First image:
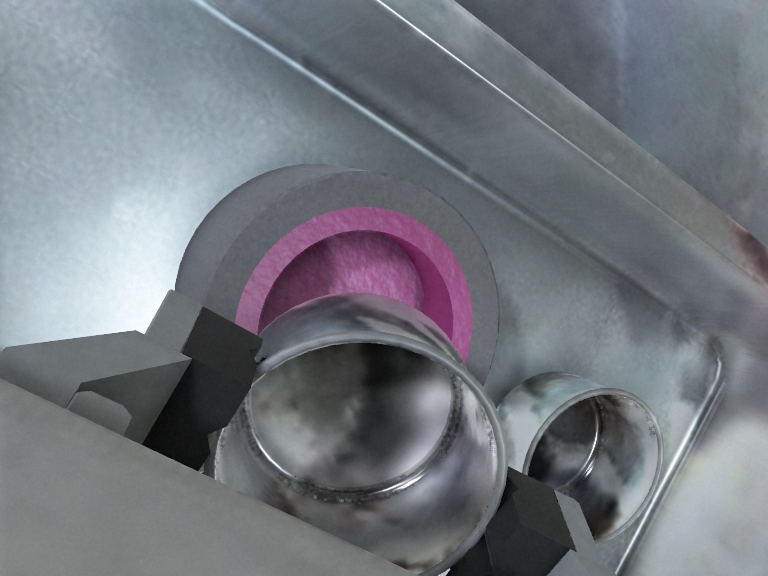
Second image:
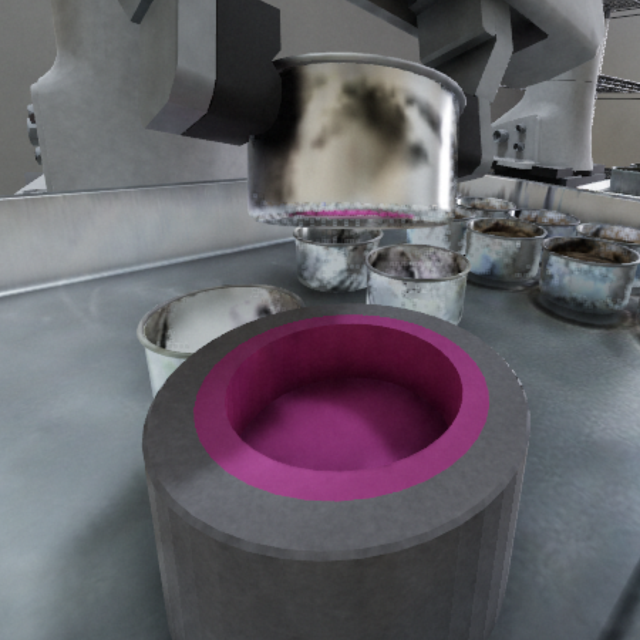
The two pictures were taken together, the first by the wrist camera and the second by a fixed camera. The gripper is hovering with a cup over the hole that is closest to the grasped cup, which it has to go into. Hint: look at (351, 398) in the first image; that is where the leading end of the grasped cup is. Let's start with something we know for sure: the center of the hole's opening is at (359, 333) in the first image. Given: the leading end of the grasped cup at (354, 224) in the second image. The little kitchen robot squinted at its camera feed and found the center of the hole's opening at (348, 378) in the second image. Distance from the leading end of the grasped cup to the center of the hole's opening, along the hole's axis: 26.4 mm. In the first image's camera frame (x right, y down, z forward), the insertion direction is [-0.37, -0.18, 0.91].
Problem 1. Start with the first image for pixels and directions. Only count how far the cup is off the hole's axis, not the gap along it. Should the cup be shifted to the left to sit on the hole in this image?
No
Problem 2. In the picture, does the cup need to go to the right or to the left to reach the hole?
It needs to go to the right.
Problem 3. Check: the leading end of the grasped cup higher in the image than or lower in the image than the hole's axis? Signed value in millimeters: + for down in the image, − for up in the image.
3.8
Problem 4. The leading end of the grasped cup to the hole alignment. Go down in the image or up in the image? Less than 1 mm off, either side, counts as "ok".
up
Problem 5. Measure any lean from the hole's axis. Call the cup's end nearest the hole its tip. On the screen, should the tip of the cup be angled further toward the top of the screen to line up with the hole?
No
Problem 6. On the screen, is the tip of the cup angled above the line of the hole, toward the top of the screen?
Yes
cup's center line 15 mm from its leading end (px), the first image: (355, 443)
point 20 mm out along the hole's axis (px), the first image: (398, 359)
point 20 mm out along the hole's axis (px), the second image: (349, 277)
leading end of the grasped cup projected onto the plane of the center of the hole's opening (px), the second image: (352, 344)
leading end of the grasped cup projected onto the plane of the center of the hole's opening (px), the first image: (307, 357)
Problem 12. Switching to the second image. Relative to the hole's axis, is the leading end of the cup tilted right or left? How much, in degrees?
0°
